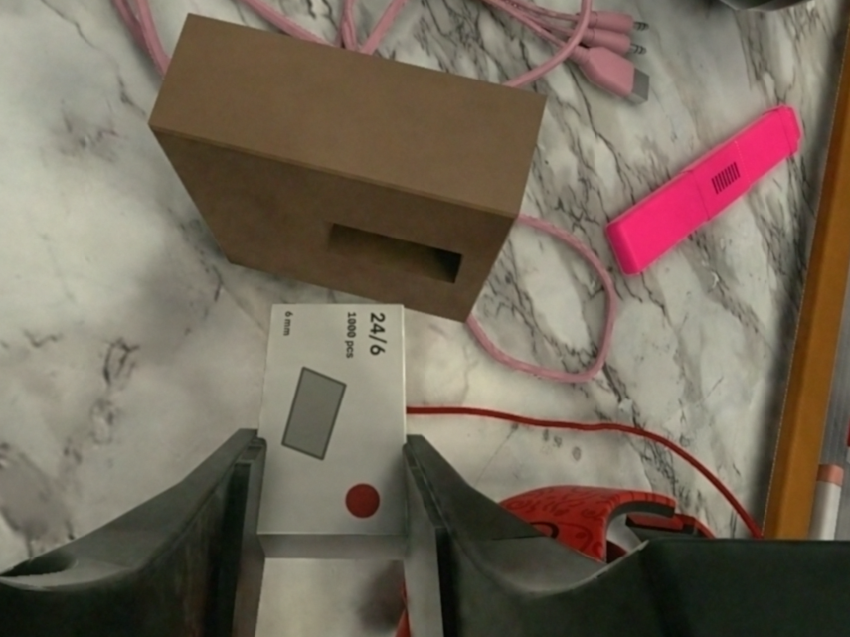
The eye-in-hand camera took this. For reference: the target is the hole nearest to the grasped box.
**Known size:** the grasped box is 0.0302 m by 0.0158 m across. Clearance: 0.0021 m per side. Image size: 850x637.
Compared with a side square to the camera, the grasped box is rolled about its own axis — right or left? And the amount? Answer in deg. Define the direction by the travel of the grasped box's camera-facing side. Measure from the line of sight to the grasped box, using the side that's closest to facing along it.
left, 4 degrees
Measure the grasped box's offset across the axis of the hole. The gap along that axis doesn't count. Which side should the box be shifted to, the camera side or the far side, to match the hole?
The camera side, 2.0 mm.
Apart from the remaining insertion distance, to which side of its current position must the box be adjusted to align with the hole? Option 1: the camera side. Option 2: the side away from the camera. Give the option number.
1
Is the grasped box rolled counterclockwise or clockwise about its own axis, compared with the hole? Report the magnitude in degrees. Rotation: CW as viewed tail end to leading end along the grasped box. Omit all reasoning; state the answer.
counterclockwise, 2 degrees
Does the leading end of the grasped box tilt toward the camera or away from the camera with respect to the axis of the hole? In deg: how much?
away, 23 degrees
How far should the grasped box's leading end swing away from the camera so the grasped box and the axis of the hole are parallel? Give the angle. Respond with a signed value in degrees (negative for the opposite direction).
-23
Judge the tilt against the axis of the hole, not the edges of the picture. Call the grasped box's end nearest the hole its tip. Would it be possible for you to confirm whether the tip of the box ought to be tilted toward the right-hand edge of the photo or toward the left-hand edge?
It ought to be tilted toward the right-hand edge.
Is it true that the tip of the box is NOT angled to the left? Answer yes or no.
no
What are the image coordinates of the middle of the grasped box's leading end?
[338, 323]
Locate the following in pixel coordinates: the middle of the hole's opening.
[389, 253]
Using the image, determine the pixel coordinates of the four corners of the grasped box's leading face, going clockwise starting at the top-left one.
[271, 302], [403, 303], [400, 343], [279, 341]
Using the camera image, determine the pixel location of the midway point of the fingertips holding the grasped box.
[331, 423]
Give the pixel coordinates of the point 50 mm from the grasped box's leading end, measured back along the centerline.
[330, 524]
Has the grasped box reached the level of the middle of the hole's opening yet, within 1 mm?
no
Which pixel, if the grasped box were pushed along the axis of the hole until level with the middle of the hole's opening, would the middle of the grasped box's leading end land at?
[360, 247]
